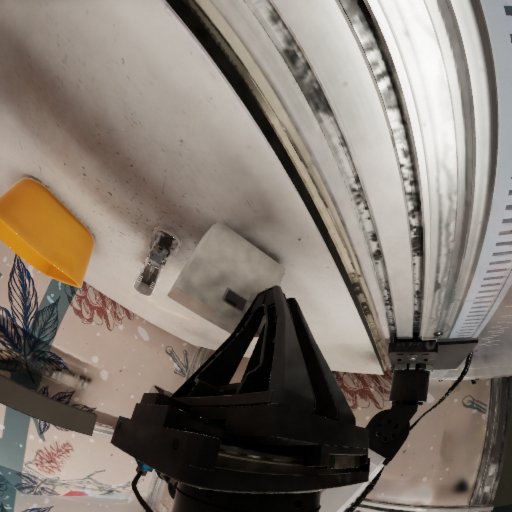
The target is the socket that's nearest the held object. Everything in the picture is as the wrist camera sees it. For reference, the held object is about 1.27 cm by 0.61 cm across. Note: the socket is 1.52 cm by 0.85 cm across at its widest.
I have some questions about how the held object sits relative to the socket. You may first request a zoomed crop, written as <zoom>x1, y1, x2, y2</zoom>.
<zoom>190, 260, 310, 380</zoom>
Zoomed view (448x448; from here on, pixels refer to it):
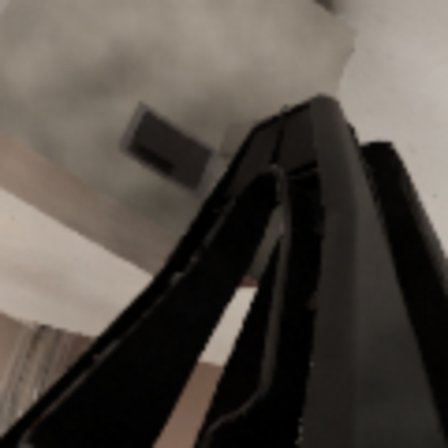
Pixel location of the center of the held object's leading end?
(249, 155)
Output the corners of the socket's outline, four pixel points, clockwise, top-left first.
(145, 109), (212, 152), (195, 192), (126, 149)
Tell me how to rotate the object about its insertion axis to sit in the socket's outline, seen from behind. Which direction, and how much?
Clockwise, 6 degrees
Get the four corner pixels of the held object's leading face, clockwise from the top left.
(228, 123), (280, 155), (270, 187), (217, 156)
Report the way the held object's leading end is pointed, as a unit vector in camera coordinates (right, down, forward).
[-0.64, 0.20, 0.74]
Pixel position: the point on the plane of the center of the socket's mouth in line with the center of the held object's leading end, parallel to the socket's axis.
(209, 168)
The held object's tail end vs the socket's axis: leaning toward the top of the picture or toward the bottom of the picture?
down
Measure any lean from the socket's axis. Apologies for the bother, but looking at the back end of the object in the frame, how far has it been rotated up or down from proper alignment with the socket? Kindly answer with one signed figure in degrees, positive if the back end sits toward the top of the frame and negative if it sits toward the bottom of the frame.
-8°
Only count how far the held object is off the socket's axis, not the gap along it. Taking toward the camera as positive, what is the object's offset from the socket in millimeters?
-6.5 mm
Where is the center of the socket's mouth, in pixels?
(170, 151)
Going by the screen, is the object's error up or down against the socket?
The error is down on the screen.
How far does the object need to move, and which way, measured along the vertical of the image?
5.3 mm toward the top
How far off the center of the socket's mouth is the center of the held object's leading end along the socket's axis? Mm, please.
14.4 mm
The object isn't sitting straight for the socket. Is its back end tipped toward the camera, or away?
Away
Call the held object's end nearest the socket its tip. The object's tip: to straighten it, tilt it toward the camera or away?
Away, by 7°.
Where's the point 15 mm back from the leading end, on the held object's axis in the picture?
(310, 150)
